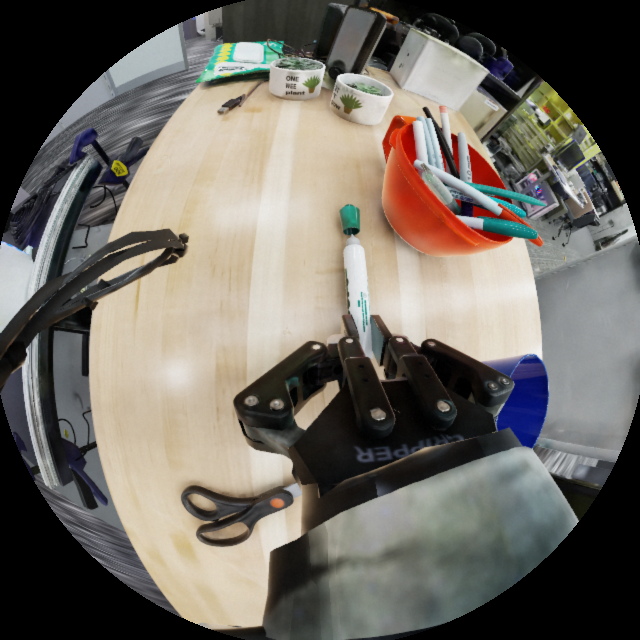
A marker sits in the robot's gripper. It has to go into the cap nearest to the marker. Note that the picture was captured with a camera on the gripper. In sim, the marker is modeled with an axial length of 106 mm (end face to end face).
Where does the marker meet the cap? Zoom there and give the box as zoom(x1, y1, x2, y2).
zoom(300, 170, 400, 270)
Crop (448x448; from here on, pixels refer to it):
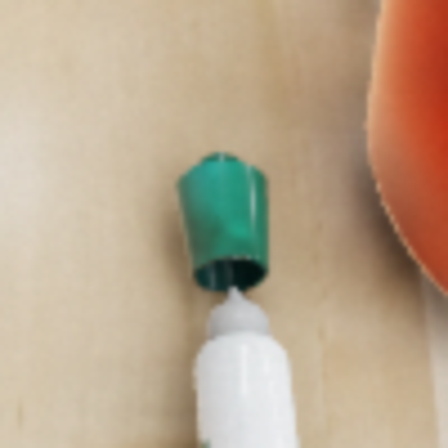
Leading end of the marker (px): (233, 288)
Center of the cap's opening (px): (230, 275)
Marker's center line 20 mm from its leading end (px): (242, 377)
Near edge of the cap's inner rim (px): (228, 257)
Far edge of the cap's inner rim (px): (232, 291)
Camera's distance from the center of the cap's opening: 20.5 cm
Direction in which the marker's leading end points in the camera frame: [-0.02, -0.98, 0.22]
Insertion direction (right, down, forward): [-0.03, -0.99, 0.13]
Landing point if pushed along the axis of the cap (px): (231, 270)
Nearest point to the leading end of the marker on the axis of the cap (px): (232, 293)
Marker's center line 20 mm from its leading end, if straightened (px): (242, 381)
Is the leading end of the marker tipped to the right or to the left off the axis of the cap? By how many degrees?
0.3° left
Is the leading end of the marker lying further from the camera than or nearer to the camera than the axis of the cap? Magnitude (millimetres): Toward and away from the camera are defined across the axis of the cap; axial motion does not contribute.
2.1 mm nearer
